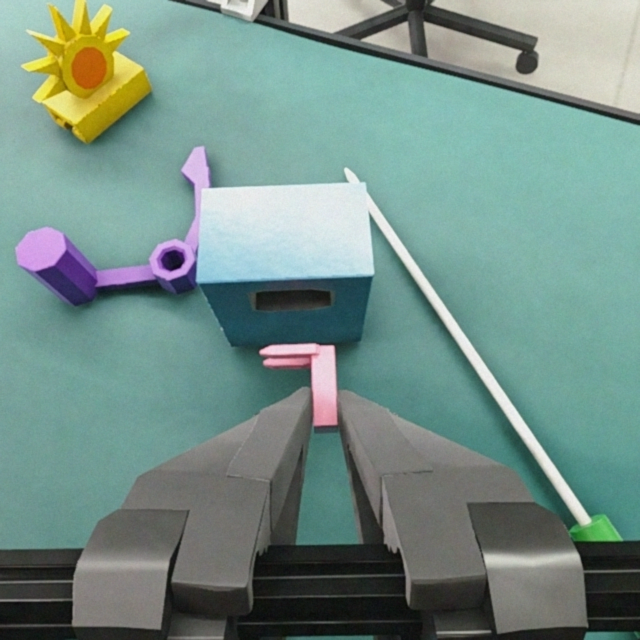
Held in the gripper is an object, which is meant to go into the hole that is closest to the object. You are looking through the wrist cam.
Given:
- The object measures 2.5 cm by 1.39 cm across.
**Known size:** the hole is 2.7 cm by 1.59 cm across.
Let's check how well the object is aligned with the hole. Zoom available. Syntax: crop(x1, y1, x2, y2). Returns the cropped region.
crop(200, 200, 380, 380)
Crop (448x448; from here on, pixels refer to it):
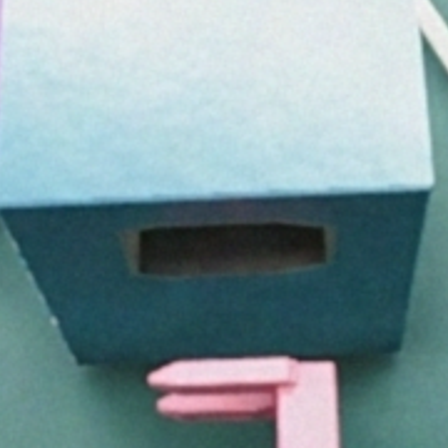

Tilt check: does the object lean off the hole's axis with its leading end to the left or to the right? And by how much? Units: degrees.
0°

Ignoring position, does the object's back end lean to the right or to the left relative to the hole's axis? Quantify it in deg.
0°

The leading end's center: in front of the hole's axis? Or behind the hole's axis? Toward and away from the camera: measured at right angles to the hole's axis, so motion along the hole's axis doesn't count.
behind

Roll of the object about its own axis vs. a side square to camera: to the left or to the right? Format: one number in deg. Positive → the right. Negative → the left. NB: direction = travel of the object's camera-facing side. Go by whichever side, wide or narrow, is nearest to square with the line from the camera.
-2

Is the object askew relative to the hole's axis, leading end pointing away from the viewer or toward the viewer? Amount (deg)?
away, 4°

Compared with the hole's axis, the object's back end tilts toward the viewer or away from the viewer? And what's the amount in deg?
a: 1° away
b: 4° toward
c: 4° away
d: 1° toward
b

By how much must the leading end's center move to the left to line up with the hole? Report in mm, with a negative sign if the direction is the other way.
1.5
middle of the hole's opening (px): [229, 250]
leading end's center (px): [243, 379]
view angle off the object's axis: 67°
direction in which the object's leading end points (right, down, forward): [-0.04, -0.89, 0.45]
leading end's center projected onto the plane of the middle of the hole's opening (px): [240, 270]
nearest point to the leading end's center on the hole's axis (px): [232, 363]
